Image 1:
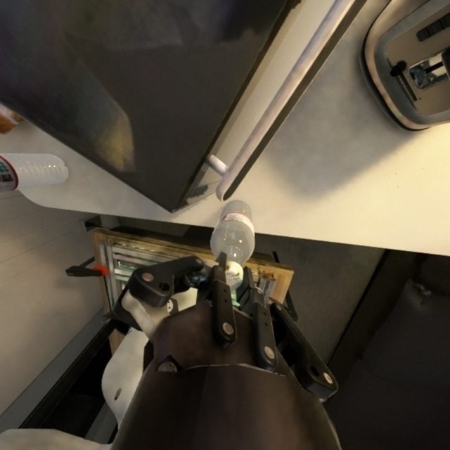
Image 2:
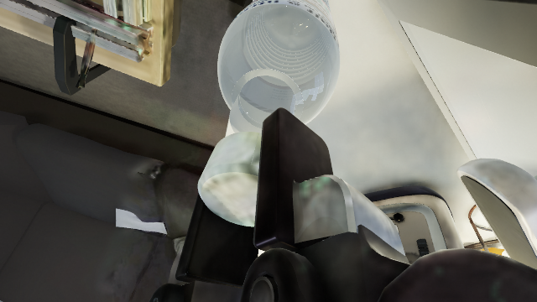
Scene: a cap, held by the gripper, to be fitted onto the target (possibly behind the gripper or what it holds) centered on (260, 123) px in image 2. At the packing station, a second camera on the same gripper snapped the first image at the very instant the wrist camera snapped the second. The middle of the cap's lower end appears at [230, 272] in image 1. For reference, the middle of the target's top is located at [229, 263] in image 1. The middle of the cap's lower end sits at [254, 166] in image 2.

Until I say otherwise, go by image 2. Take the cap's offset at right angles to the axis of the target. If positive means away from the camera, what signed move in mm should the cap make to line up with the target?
-2.5 mm
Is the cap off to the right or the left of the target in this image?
The right
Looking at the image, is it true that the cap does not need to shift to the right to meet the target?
Yes
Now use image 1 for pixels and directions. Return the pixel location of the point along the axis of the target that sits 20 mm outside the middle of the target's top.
[227, 274]
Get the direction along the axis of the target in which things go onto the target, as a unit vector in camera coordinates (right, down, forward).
[0.12, -0.38, 0.92]
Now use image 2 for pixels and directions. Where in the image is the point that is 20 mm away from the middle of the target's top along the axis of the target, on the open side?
[248, 161]
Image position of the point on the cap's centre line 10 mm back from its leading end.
[247, 191]
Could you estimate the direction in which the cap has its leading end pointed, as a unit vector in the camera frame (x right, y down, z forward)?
[0.14, -0.66, 0.74]
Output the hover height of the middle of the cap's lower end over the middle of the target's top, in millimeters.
18.9 mm
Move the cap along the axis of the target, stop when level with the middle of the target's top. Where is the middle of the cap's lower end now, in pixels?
[264, 130]
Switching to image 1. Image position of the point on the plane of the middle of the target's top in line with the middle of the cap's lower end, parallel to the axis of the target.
[231, 261]
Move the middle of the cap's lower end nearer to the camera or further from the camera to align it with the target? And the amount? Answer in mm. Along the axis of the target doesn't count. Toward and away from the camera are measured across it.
Further, 2.3 mm
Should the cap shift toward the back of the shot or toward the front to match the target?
Toward the back
